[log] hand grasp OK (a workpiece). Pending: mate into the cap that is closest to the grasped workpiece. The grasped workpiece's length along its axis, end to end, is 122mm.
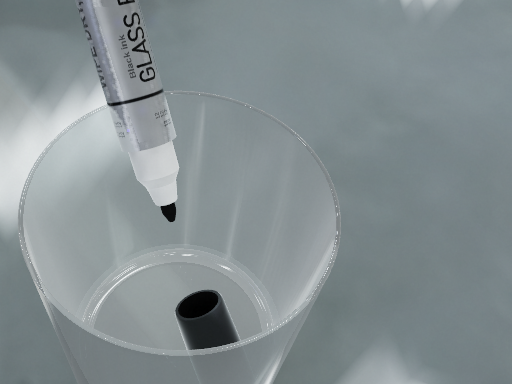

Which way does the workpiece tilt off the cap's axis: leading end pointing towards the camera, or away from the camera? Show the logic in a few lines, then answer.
If it were straight, the workpiece would be seen about 66° from end-on
It's seen about 71° from end-on
Its rear end leans 71 - 66 = 5° away from the camera, so its leading end points towards the camera
Final answer: towards
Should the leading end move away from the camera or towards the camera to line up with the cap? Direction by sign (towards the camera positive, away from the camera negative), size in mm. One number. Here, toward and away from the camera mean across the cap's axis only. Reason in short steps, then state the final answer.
Leading end at (172, 221), cap at (198, 304)
Gap along the axis ≈ 31.5 mm
Pushed straight in, it lands at (204, 307)
Its miss has a component of 4.9 px towards the camera
Scale that way ≈ 1.73 px/mm
Offset = 4.9 / 1.73 = 2.8 mm
Final answer: -2.8
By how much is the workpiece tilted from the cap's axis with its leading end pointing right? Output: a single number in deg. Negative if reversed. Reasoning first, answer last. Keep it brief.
Leading end at (172, 221)
50 mm back along its center line: (122, 51)
If it were straight, that would be at (109, 56)
The difference has a component of 14.0 px right
At about 3.86 px/mm, that's 14.0 / 3.86 = 3.6 mm
Its rear end leans asin(3.6 / 50) = 4° that way, so its leading end points left
Final answer: -4
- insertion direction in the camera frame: [0.27, 0.87, 0.41]
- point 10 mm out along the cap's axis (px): (188, 278)
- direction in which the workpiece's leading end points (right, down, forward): [0.22, 0.92, 0.31]
